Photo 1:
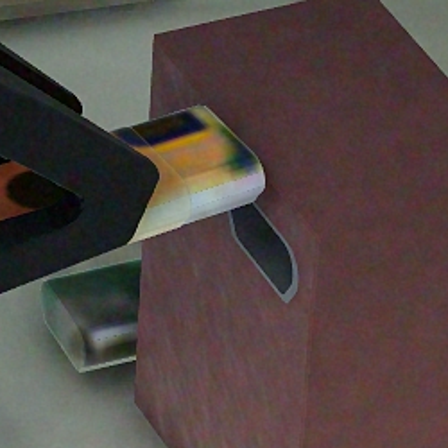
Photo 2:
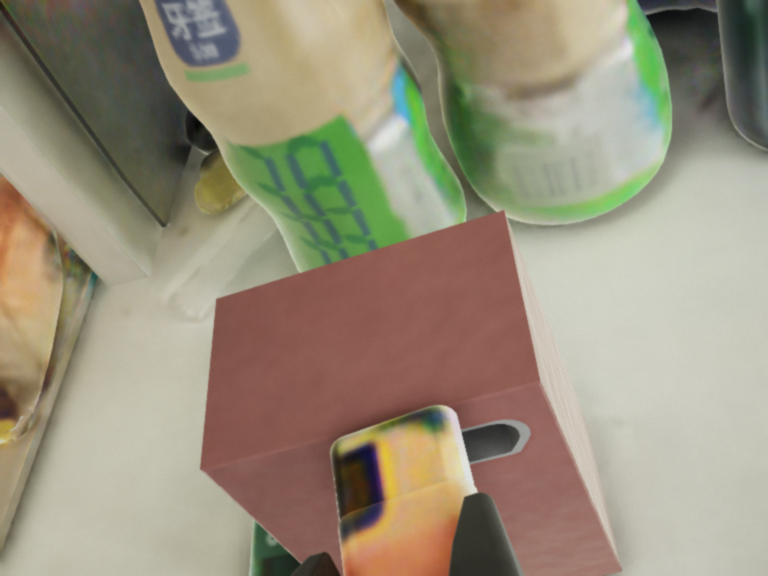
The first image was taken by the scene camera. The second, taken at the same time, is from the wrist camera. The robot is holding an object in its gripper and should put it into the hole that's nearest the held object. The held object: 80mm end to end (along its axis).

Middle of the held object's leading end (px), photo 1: (231, 152)
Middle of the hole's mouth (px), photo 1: (261, 241)
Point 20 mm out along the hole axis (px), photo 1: (151, 268)
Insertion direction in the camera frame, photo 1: [0.89, -0.23, 0.38]
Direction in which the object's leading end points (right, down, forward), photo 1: [0.85, -0.30, 0.44]
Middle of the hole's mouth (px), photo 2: (456, 449)
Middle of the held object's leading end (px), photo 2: (394, 432)
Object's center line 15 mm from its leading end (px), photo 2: (408, 512)
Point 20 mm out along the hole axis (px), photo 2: (470, 555)
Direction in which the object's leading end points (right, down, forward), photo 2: [-0.15, -0.72, 0.68]
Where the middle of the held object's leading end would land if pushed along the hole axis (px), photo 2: (392, 418)
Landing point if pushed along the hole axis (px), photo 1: (247, 148)
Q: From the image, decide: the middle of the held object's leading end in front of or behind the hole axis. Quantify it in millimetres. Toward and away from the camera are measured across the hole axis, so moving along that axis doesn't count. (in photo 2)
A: 12.0 mm in front
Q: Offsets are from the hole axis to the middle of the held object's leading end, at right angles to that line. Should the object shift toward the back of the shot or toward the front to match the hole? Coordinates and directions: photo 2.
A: Toward the back
